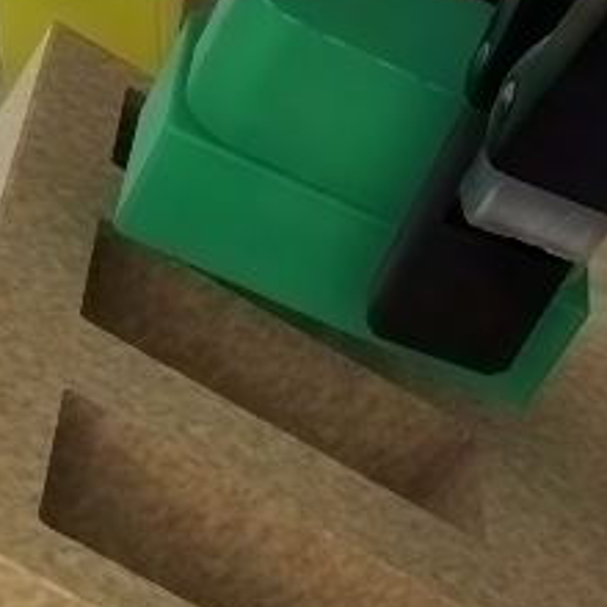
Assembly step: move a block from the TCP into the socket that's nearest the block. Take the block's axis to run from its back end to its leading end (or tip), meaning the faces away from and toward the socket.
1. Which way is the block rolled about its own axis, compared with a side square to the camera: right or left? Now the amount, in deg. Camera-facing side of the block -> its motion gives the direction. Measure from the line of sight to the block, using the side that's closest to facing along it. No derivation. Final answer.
right, 13 degrees
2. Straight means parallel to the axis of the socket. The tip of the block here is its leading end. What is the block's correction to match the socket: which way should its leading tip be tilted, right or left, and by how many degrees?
Left, 3 degrees
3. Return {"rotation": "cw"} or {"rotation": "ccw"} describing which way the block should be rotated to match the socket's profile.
{"rotation": "cw"}
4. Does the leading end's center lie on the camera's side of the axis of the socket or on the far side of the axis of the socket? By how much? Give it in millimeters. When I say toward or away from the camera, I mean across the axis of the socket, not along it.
far side, 15 mm
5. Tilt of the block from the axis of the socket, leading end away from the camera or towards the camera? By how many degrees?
away, 12 degrees
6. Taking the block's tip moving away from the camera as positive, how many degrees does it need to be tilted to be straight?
-12°
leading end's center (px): (330, 257)
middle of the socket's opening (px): (289, 377)
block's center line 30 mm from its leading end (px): (428, 93)
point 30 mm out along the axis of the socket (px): (410, 206)
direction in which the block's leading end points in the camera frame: [-0.41, 0.66, 0.63]
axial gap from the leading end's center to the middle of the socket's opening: 12 mm
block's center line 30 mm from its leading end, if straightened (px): (449, 86)
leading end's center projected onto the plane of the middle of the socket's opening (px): (284, 322)
